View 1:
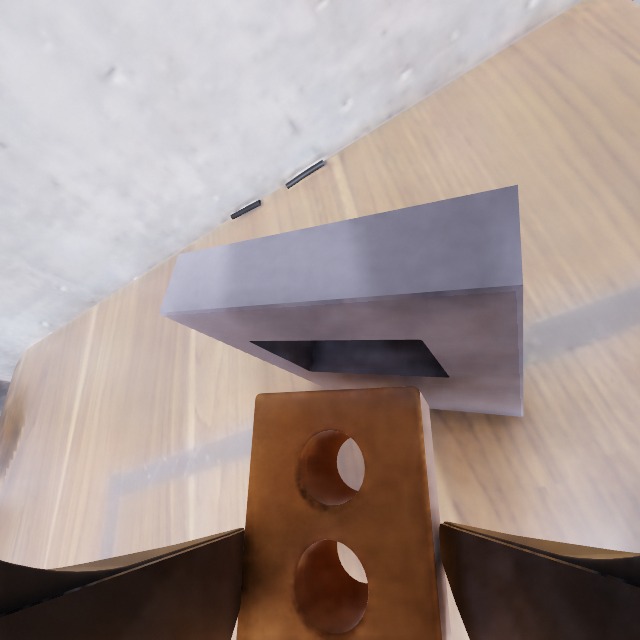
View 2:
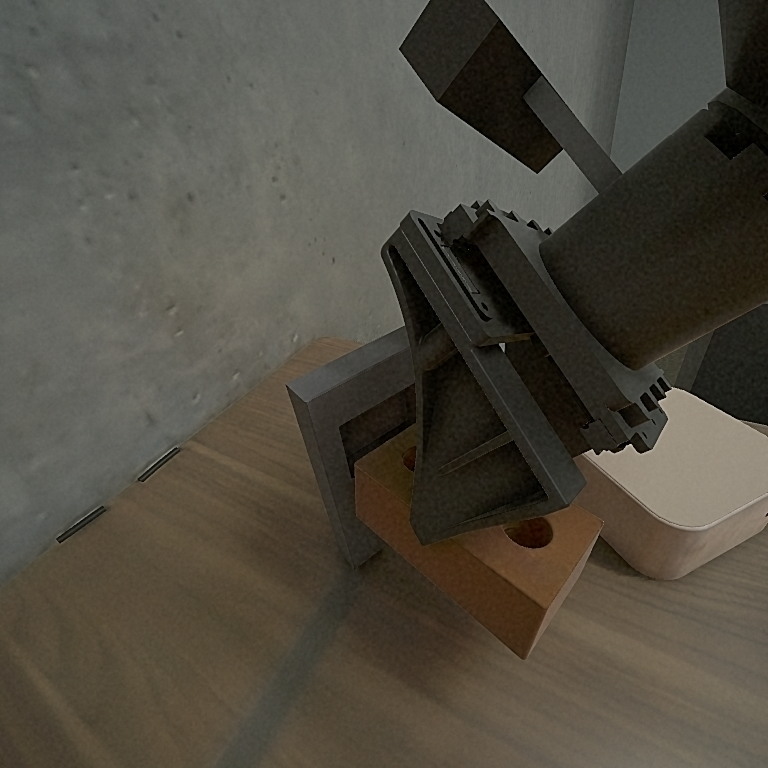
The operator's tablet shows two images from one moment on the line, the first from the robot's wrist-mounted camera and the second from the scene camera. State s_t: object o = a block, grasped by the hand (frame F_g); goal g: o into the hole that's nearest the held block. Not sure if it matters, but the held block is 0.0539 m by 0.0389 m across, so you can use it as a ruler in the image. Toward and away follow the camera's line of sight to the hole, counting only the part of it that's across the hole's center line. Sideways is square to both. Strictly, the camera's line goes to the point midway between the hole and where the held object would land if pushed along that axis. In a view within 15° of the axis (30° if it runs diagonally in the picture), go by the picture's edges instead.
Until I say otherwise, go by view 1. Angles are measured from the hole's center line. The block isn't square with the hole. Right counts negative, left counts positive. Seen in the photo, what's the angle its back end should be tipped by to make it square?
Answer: 8°

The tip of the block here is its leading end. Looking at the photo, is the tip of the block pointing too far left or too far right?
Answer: It's pointing too far left.

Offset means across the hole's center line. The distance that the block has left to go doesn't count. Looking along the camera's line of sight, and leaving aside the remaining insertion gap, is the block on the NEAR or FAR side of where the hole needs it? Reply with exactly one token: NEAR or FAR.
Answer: FAR
